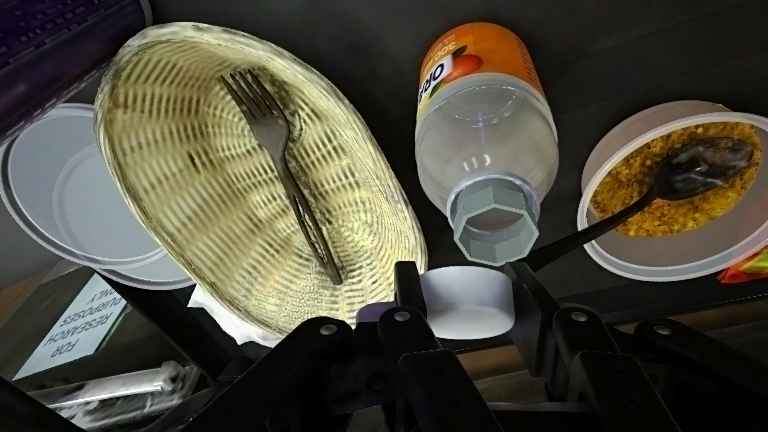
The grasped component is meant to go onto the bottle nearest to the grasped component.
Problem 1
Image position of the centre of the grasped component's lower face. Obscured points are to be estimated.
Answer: (461, 285)
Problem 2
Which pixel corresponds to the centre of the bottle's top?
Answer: (496, 237)
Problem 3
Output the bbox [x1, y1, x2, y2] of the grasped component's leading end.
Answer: [411, 265, 512, 303]
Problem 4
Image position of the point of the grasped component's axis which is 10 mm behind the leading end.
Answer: (462, 314)
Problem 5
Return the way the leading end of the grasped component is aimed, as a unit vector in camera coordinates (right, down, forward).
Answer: [0.05, -0.87, 0.50]
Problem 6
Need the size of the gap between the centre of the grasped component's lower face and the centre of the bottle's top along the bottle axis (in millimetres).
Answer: 13 mm
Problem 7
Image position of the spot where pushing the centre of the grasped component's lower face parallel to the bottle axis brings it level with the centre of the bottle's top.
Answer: (459, 259)
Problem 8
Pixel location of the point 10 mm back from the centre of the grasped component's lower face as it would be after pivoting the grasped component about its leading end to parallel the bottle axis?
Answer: (462, 308)
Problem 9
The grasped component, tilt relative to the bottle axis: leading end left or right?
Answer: Right
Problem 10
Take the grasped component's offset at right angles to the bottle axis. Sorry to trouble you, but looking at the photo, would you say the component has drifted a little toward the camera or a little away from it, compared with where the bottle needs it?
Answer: away
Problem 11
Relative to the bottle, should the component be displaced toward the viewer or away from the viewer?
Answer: Toward the viewer
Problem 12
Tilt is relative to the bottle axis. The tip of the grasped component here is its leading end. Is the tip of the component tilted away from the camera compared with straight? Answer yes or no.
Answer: no
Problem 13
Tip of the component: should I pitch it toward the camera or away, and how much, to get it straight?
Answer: Away, 21.4°
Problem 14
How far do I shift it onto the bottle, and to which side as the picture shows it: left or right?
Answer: 13 mm to the right
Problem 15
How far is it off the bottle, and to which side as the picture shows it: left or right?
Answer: 13 mm to the left
